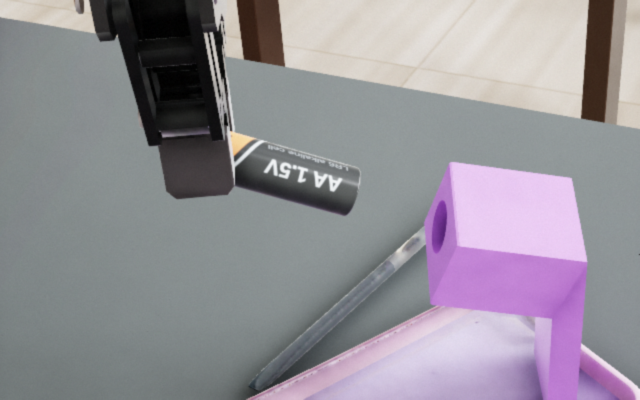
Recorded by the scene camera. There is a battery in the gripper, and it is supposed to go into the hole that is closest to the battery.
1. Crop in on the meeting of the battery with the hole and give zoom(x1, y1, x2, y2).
zoom(220, 10, 570, 360)
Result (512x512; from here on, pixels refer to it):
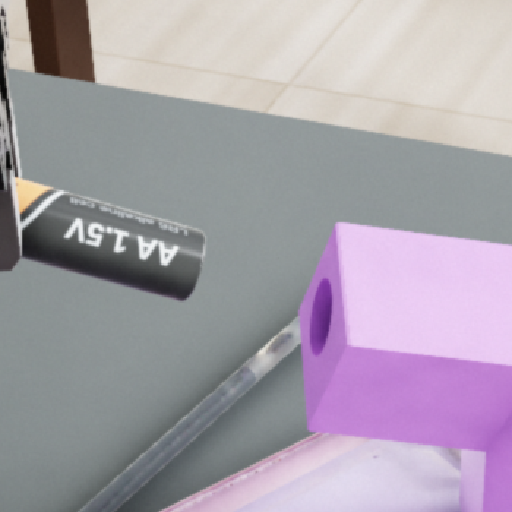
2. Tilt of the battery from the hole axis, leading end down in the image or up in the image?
Down
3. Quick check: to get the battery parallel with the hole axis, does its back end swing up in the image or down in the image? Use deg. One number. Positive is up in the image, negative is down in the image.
-8
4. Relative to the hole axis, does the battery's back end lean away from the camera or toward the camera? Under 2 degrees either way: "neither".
Toward
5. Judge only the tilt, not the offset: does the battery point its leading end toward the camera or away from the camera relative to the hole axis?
Away
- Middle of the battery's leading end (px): [194, 266]
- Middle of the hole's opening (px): [320, 317]
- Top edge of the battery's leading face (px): [203, 231]
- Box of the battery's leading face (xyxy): [180, 231, 208, 302]
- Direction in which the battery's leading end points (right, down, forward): [0.94, 0.26, 0.24]
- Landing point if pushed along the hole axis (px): [323, 283]
